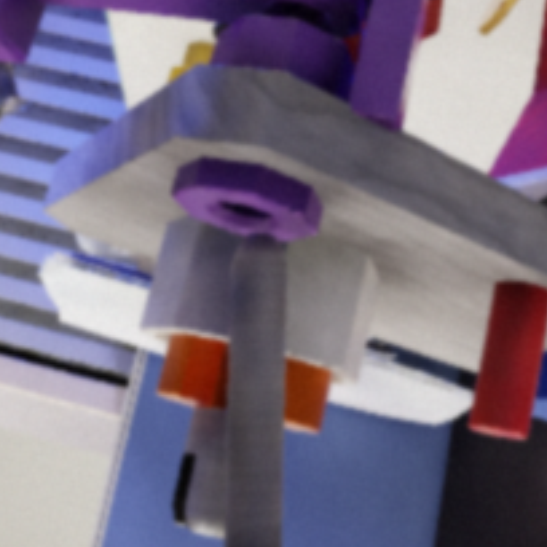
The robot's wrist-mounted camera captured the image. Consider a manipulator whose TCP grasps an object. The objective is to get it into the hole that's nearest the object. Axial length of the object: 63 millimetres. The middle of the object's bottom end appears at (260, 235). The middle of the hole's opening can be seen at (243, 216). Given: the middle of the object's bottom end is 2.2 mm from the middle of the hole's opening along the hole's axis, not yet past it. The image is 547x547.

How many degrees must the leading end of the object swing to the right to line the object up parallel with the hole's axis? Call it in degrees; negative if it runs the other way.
12

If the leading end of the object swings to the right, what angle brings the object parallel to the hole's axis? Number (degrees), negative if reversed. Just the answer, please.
12
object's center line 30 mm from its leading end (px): (254, 477)
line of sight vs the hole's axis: 74°
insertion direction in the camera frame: [0.22, -0.95, 0.23]
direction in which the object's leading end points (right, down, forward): [0.01, -0.98, 0.21]
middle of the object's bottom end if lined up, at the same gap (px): (239, 232)
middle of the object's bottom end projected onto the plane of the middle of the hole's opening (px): (264, 219)
